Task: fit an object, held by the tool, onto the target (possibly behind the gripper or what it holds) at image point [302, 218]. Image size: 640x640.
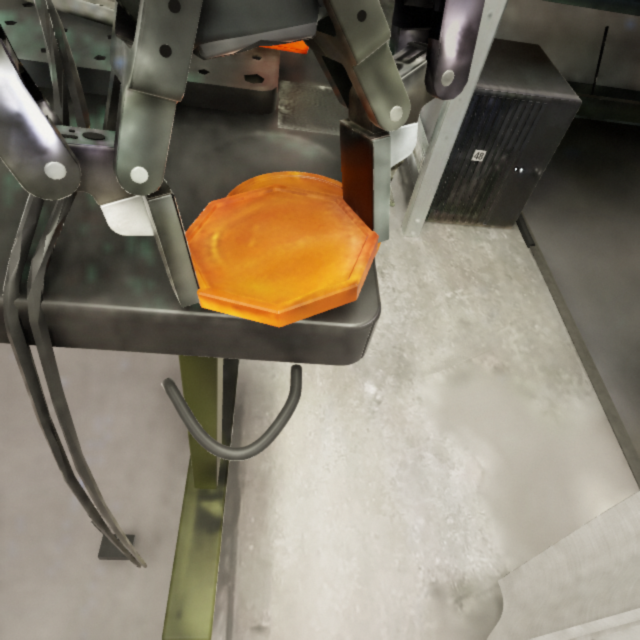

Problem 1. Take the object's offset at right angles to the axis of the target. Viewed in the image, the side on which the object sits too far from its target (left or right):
Left

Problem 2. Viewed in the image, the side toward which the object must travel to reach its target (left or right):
Right

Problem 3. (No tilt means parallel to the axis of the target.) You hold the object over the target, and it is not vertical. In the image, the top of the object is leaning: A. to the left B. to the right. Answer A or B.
A

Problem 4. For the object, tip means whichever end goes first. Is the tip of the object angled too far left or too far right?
Too far right

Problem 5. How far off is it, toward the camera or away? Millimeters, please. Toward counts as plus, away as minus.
+34.3 mm

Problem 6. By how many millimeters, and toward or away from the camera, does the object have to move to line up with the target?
34.3 mm away from the camera.
